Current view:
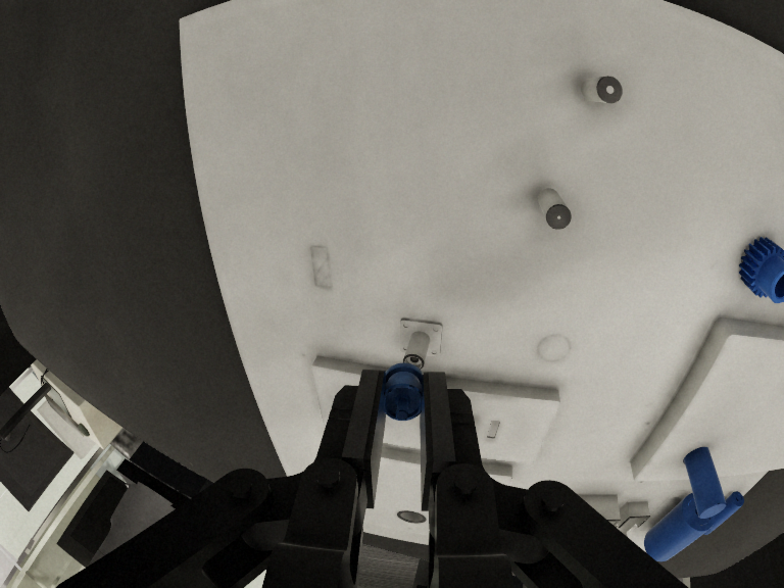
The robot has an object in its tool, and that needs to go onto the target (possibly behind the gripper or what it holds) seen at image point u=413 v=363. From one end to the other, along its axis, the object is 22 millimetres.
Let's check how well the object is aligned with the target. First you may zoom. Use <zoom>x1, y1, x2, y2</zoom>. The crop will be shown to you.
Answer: <zoom>320, 280, 490, 450</zoom>
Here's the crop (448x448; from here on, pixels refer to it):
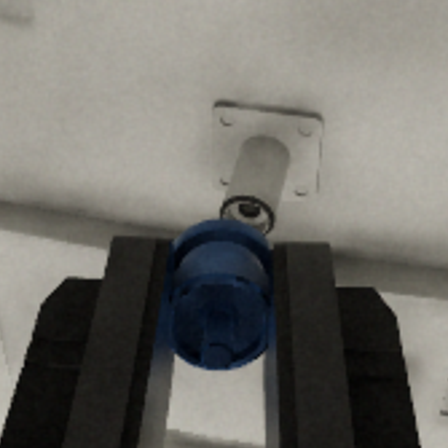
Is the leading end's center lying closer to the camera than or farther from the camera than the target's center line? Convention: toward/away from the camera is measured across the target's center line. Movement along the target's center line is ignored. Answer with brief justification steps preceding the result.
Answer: Leading end at (221, 267), target at (246, 219)
Gap along the axis ≈ 17.8 mm
Pushed straight on, it lands at (248, 180)
Its miss has a component of 37.4 px closer to the camera
Scale that way ≈ 5.09 px/mm
Offset = 37.4 / 5.09 = 7.3 mm
=> Closer
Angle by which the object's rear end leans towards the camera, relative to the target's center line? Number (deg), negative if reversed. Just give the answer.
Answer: 20
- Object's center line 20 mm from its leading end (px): (216, 346)
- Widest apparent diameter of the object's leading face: 112 px
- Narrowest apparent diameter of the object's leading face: 98 px
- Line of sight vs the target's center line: 43°
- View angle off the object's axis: 27°
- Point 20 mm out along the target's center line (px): (217, 317)
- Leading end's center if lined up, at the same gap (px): (220, 305)
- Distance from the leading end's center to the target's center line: 7.5 mm
